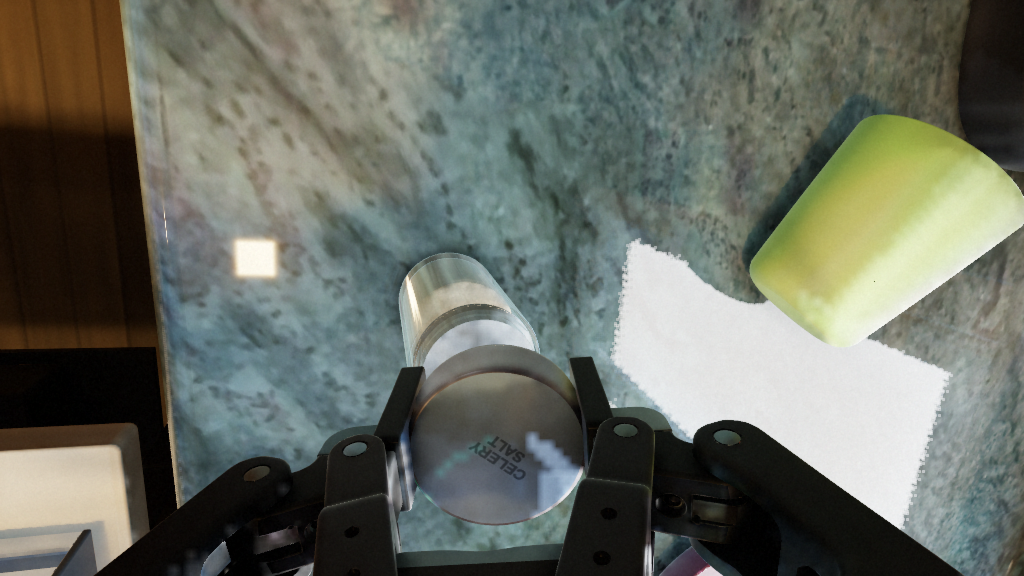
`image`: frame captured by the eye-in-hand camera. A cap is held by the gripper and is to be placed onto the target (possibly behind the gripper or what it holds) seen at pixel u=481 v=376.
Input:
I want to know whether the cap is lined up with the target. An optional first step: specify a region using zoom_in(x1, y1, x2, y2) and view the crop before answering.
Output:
zoom_in(340, 250, 600, 510)
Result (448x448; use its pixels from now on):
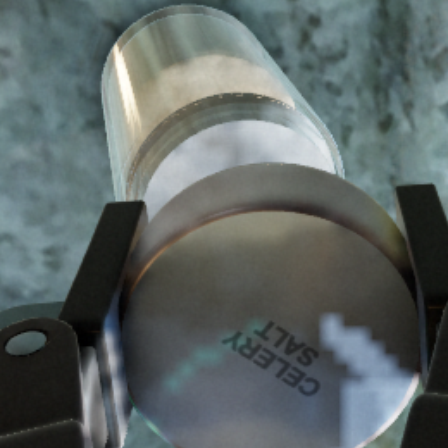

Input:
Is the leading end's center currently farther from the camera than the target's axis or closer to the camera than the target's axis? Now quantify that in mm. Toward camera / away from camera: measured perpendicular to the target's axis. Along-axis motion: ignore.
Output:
Farther, 1.6 mm

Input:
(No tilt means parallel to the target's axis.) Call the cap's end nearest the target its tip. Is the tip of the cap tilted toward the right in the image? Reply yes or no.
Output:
yes

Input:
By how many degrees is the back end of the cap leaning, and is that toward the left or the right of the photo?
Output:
12°, toward the left.

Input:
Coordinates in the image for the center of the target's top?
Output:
(243, 217)

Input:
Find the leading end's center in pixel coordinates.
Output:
(271, 294)

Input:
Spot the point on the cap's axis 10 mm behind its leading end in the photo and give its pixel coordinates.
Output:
(270, 330)

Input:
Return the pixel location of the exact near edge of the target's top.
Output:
(203, 121)

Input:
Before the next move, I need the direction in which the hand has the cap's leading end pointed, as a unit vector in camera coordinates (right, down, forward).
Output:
[-0.01, -0.28, 0.96]

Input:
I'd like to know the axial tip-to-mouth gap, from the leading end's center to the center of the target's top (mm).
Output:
24.7 mm

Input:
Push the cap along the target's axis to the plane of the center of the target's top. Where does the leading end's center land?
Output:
(242, 225)
